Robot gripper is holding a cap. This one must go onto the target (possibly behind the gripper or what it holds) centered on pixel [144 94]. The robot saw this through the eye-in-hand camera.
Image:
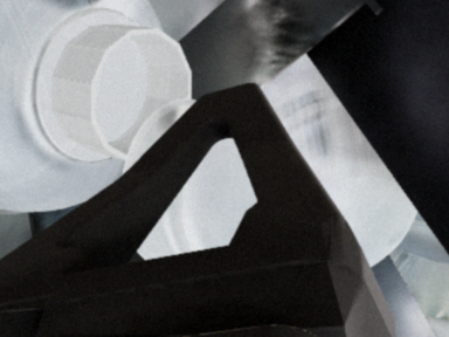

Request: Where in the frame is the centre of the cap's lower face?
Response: (182,182)

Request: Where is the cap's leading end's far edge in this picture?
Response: (233,193)

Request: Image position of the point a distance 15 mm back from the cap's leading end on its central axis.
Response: (229,191)

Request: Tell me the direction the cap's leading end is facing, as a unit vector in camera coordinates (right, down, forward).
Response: [-0.71, -0.03, 0.70]

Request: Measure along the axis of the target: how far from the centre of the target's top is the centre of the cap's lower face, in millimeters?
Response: 17.7 mm

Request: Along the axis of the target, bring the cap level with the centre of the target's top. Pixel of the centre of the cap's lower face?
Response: (137,168)

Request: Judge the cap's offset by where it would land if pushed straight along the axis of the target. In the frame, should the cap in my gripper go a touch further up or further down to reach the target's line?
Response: up

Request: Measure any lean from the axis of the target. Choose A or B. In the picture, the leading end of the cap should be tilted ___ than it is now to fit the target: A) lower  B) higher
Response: B

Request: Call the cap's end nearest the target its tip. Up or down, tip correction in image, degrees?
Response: Up 5°

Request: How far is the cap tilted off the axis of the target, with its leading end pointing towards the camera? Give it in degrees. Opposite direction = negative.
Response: 3

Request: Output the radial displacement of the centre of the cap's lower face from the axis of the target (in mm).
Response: 20.0 mm
